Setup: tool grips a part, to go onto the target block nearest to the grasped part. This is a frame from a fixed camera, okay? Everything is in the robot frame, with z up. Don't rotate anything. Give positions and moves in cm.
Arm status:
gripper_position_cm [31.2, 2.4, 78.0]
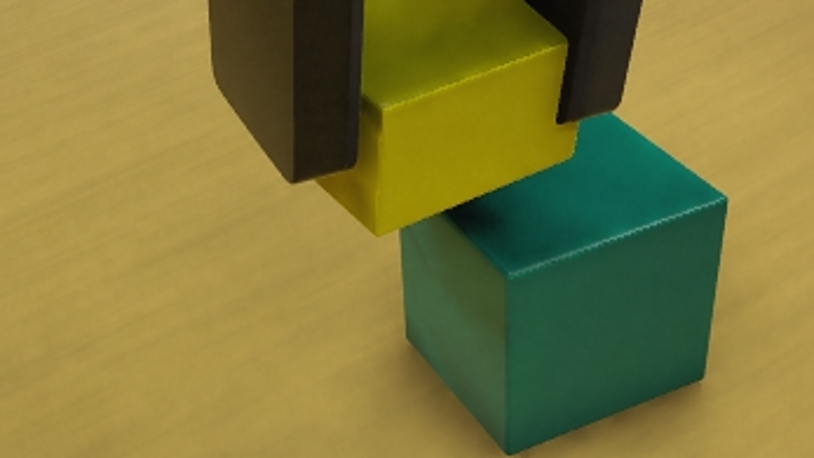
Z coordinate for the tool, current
78.0

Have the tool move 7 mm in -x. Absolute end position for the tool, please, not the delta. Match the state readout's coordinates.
[30.5, 2.4, 78.0]
